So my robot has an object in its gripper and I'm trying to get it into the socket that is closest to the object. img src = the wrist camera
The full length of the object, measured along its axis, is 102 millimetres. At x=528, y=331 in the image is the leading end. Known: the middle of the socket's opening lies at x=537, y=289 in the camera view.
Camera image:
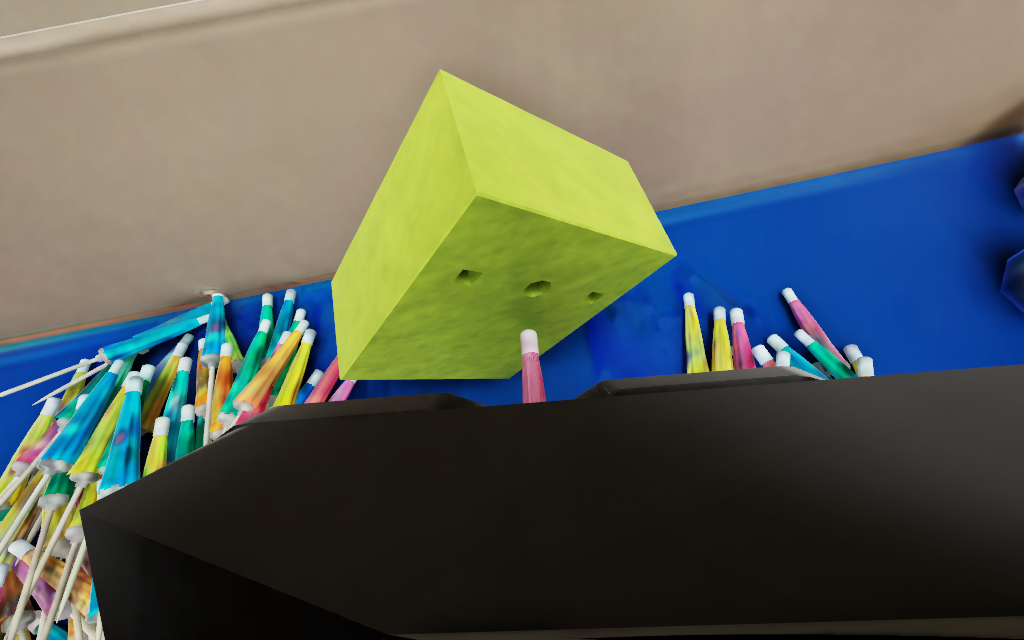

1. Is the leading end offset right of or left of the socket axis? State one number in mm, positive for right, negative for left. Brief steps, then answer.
Leading end at x=528, y=331, socket at x=537, y=289
Gap along the axis ≈ 15.5 mm
Pushed straight in, it lands at x=514, y=288
Its miss has a component of 21.0 px left
Scale that way ≈ 3.09 px/mm
Offset = 21.0 / 3.09 = 6.8 mm
Answer: -6.8
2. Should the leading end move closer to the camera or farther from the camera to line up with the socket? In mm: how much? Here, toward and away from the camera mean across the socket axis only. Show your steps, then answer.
Leading end at x=528, y=331, socket at x=537, y=289
Gap along the axis ≈ 15.5 mm
Pushed straight in, it lands at x=514, y=288
Its miss has a component of 7.0 px closer to the camera
Scale that way ≈ 1.51 px/mm
Offset = 7.0 / 1.51 = 4.6 mm
Answer: Farther, 4.6 mm
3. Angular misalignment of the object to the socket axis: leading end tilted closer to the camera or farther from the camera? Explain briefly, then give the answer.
Leading end at x=528, y=331
20 mm back along its center line: x=533, y=393
If it were straight, that would be at x=547, y=393
The difference has a component of 2.3 px closer to the camera
At about 0.98 px/mm, that's 2.3 / 0.98 = 2.3 mm
Its back end leans asin(2.3 / 20) = 7° that way, so its leading end points farther from the camera
Answer: Farther
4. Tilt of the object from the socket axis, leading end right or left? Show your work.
Leading end at x=528, y=331
20 mm back along its center line: x=533, y=393
If it were straight, that would be at x=547, y=393
The difference has a component of 12.9 px left
At about 3.55 px/mm, that's 12.9 / 3.55 = 3.6 mm
Its back end leans asin(3.6 / 20) = 10° that way, so its leading end points right
Answer: Right
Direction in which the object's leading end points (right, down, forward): [-0.06, -0.85, 0.52]
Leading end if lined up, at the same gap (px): x=551, y=330
